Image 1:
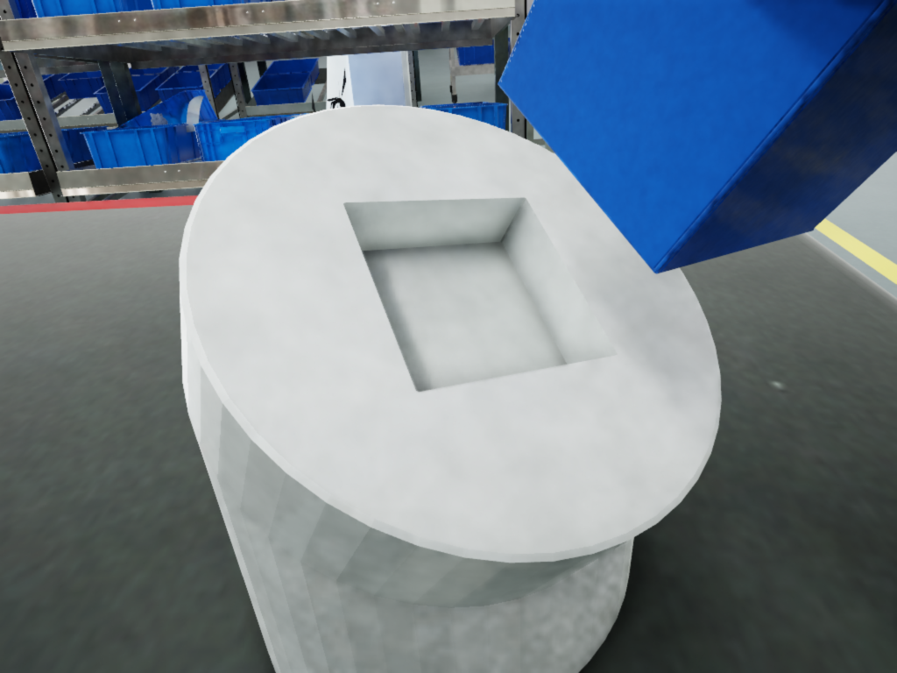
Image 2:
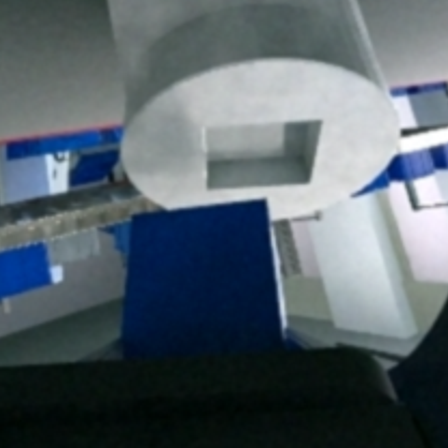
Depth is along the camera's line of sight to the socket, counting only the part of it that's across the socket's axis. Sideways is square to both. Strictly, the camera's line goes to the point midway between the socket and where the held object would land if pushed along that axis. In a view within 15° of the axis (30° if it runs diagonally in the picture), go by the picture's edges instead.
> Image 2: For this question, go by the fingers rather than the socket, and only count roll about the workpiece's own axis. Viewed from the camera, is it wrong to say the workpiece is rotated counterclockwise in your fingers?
No
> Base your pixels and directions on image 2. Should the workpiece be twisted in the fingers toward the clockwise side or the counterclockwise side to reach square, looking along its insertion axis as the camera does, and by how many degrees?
the clockwise side, 10 degrees
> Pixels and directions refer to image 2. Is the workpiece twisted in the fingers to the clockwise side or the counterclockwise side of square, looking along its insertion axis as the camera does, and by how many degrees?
the counterclockwise side, 10 degrees
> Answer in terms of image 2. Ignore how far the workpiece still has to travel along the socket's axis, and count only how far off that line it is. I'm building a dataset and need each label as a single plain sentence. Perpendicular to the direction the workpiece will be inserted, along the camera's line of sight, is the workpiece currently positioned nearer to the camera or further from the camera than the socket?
It is positioned nearer to the camera.
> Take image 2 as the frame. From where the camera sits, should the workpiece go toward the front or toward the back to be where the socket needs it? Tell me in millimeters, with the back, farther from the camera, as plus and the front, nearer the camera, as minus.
+3.8 mm
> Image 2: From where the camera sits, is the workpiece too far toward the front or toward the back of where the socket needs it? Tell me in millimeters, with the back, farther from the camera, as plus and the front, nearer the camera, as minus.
-3.8 mm
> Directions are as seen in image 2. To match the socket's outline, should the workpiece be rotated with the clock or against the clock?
with
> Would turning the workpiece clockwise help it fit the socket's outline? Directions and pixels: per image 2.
Yes.
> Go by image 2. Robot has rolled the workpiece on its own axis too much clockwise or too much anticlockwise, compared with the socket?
anticlockwise
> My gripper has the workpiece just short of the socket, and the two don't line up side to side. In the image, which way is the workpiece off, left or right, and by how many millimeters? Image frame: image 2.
Left, 21.6 mm
